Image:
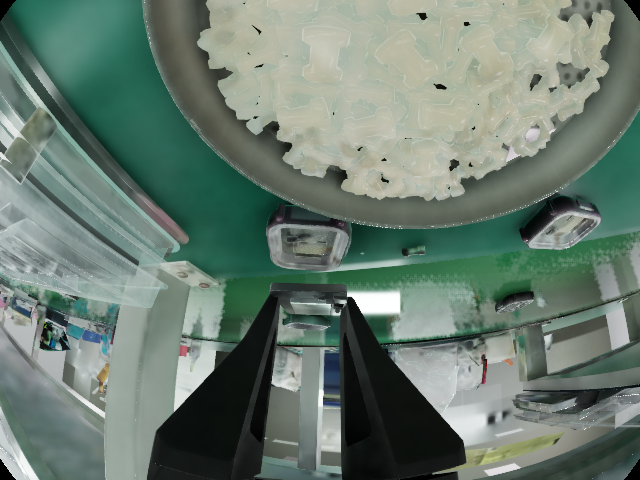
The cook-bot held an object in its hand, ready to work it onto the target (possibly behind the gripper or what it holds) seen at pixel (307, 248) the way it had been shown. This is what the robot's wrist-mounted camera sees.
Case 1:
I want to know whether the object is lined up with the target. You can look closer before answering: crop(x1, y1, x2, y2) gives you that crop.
crop(240, 170, 400, 330)
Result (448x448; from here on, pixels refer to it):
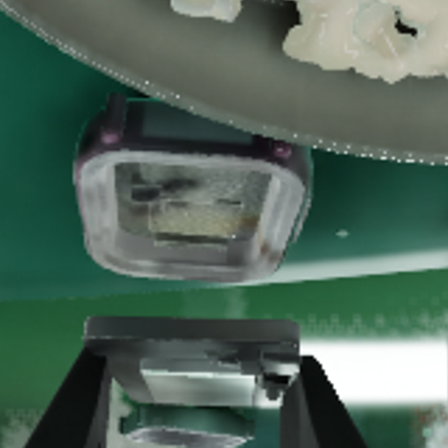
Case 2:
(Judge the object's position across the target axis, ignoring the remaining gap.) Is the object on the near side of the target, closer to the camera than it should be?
No
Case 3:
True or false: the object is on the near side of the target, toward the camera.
False
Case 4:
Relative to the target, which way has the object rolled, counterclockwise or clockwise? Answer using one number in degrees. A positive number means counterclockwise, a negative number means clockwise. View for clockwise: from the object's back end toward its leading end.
10
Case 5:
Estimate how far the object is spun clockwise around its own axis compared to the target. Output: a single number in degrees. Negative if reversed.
-10
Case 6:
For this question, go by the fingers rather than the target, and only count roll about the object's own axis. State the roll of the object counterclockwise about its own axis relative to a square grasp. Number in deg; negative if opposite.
10
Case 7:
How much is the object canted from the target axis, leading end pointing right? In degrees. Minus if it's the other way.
1
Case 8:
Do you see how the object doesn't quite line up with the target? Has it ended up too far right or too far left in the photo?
It's ended up too far right.
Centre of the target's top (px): (188, 220)
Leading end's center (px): (204, 358)
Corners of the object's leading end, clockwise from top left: (80, 313), (301, 318), (297, 389), (135, 385)
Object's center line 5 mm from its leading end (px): (202, 389)
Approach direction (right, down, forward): [0.03, -0.87, 0.49]
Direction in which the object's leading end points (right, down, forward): [0.05, -0.88, 0.48]
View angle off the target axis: 63°
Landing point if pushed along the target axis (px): (210, 227)
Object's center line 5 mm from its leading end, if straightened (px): (202, 389)
